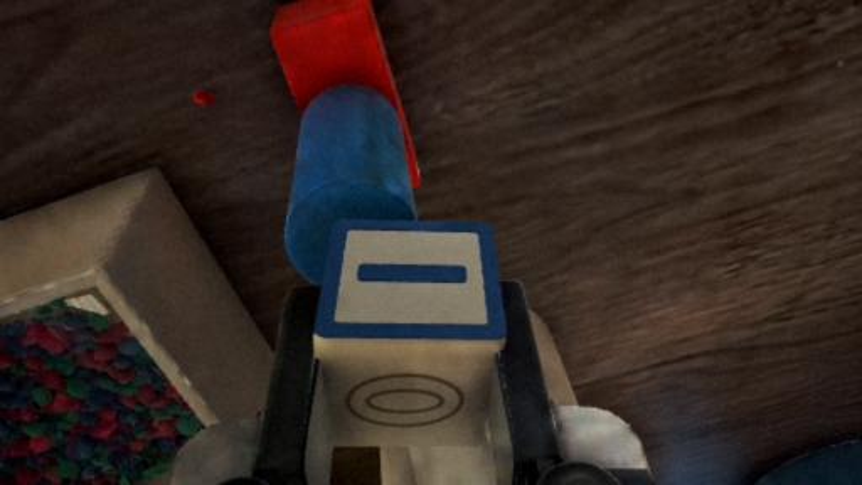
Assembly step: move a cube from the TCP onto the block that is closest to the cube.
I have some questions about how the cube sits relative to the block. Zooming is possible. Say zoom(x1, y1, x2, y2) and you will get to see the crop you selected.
zoom(200, 100, 550, 450)
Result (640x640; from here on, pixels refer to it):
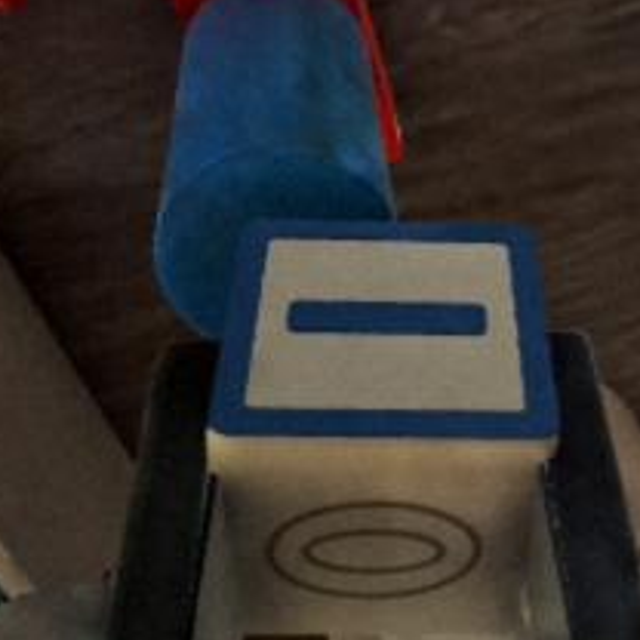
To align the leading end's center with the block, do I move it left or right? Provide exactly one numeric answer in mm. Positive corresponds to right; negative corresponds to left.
-11
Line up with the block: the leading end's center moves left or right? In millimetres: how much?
11 mm left
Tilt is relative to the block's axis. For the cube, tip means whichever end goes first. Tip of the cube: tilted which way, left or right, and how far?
4° to the right
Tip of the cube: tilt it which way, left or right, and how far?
4° to the left
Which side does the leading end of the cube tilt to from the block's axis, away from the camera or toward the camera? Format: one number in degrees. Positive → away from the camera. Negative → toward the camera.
-7
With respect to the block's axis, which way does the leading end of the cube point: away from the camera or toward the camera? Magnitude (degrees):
7 degrees toward
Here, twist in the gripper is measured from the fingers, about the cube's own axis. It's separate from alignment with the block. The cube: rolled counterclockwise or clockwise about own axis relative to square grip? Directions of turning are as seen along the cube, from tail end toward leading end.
Clockwise
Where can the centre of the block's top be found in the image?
[278, 260]
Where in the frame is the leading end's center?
[379, 330]
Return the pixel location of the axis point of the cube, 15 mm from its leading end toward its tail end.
[381, 432]
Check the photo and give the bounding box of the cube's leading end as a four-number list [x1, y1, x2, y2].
[242, 212, 532, 429]
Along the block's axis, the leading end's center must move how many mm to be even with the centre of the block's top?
15 mm
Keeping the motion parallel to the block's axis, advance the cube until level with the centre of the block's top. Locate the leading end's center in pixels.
[370, 254]
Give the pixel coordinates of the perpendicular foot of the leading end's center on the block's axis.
[279, 337]
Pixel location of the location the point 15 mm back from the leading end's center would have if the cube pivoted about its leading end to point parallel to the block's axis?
[391, 419]
